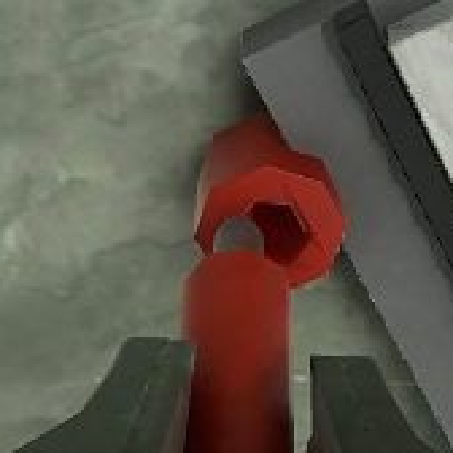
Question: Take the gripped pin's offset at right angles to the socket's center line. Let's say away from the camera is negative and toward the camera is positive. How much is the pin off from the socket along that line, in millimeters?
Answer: +1.7 mm

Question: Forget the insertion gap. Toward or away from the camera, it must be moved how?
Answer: Away from the camera

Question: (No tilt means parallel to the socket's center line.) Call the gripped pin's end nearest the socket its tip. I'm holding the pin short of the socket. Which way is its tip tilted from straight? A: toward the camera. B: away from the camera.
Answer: A

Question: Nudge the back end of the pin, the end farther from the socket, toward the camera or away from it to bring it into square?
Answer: Toward the camera

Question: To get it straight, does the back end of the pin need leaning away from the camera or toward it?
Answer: Toward the camera

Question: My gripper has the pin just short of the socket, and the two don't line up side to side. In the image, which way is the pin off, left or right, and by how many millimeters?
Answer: Left, 3.8 mm

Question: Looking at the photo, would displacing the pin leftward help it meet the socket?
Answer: No
